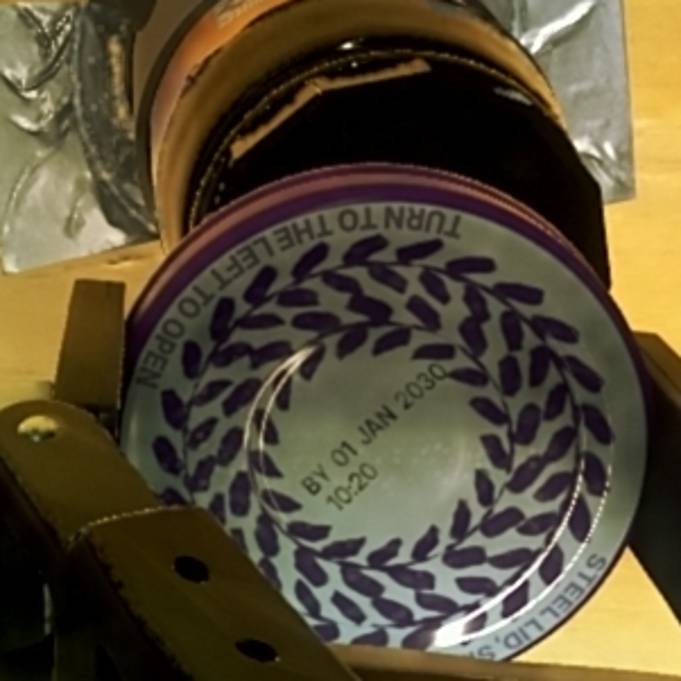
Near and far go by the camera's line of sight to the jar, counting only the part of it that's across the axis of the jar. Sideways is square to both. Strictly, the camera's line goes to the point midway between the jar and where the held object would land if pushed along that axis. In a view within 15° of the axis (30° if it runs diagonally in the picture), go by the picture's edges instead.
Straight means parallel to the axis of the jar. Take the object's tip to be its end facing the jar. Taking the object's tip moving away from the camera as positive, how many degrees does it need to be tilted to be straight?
-3.4°

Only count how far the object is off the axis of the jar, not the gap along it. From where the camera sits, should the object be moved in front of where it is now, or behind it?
in front

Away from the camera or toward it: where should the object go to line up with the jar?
Toward it

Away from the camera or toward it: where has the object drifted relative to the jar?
Away from it

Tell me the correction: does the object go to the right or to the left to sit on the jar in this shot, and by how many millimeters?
To the right, 12.2 millimeters

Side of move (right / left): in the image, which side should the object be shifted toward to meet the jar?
Right

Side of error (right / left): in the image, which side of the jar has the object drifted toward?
Left
